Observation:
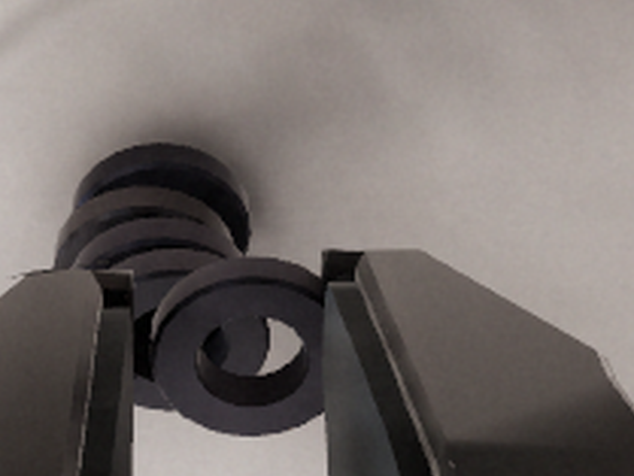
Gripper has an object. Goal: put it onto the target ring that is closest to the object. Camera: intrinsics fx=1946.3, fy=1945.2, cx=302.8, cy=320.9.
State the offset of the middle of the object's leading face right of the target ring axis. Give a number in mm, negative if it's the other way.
3.7

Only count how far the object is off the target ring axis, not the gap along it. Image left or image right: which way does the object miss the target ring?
Image right

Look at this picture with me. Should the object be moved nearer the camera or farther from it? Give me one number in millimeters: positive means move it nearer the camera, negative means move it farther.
-3.4 mm

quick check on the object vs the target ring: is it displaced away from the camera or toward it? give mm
toward the camera, 3.4 mm
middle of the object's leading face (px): (251, 334)
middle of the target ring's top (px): (175, 346)
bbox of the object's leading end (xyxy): [150, 252, 351, 411]
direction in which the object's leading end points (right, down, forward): [-0.05, -0.60, 0.80]
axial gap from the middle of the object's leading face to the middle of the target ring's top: 3.3 mm
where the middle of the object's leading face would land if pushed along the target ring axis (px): (247, 289)
